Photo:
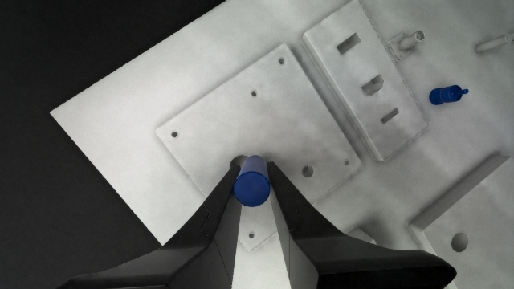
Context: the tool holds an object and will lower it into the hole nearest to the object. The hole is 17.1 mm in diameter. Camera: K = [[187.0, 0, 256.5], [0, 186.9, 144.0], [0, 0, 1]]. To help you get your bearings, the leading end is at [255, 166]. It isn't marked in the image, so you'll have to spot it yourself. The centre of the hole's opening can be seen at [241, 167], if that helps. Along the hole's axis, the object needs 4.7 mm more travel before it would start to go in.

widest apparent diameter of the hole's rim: 24 px
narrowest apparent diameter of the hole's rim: 24 px
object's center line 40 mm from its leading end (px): [252, 183]
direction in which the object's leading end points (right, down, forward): [0.02, -0.09, 1.00]
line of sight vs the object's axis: 12°
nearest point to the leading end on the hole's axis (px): [242, 168]
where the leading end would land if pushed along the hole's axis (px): [254, 165]

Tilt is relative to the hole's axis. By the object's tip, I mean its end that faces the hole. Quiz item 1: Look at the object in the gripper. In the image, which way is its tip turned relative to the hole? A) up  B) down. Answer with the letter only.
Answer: A

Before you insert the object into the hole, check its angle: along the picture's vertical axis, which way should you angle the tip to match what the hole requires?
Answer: Down

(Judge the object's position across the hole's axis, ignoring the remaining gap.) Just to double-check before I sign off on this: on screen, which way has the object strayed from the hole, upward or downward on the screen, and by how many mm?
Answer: Upward, 1.2 mm

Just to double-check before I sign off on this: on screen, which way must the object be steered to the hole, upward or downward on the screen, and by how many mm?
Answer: Downward, 1.2 mm

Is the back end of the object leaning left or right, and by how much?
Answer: Left, 9°
